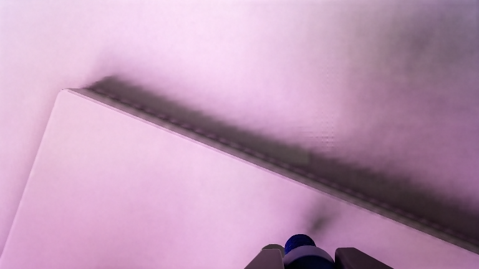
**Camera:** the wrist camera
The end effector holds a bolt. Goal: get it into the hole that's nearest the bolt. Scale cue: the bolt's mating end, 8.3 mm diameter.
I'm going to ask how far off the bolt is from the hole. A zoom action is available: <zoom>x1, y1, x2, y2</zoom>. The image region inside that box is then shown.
<zoom>240, 139, 370, 269</zoom>
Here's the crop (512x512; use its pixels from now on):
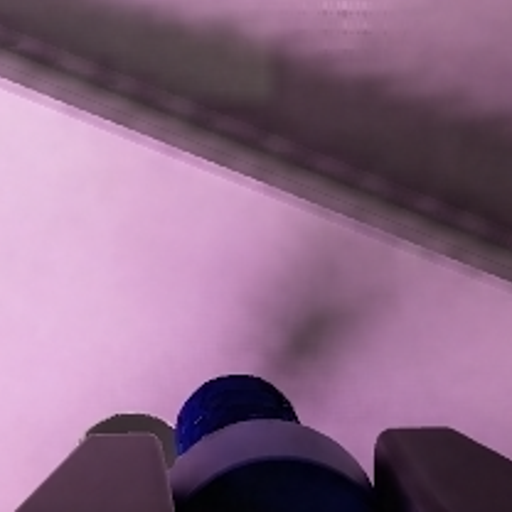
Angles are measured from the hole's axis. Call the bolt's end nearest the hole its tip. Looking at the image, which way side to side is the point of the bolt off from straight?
Left
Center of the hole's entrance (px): [133, 477]
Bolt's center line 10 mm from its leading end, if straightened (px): [239, 481]
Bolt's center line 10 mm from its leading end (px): [248, 475]
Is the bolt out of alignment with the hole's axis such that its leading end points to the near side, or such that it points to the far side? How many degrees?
2° to the far side
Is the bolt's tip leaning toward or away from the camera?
It's leaning away from the camera.
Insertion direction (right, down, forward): [0.10, -0.07, 0.99]
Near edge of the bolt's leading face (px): [238, 370]
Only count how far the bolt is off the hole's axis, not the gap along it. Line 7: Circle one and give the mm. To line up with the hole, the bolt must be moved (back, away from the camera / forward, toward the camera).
Back, away from the camera, 5.6 mm
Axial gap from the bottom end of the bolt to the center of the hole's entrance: 6.7 mm
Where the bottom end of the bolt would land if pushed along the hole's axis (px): [234, 404]
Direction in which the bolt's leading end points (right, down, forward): [0.05, -0.03, 1.00]
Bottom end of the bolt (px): [236, 433]
